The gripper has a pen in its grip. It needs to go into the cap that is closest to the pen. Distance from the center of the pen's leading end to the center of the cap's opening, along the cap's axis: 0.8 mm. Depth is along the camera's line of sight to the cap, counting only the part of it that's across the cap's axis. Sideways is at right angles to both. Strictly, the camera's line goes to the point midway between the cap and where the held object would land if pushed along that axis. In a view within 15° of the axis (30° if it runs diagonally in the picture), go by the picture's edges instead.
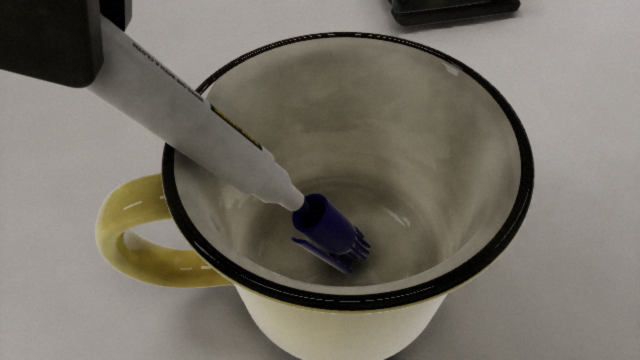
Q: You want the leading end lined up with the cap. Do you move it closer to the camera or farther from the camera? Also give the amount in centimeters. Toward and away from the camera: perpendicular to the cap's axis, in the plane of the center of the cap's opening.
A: 0.00 cm
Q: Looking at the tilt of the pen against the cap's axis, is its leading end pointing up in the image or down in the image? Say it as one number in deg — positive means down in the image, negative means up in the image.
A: -2
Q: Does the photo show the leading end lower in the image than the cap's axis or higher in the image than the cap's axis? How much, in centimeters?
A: 0.00 cm
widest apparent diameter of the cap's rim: 36 px
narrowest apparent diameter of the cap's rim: 26 px
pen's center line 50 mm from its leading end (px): (202, 132)
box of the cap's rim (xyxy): [294, 196, 325, 228]
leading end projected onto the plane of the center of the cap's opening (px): (309, 212)
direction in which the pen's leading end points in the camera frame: [0.55, 0.48, 0.69]
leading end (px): (308, 211)
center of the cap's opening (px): (309, 211)
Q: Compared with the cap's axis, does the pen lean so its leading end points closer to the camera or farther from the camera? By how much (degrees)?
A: closer, 1°
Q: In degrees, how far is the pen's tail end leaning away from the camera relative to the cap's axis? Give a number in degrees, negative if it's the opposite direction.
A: 1
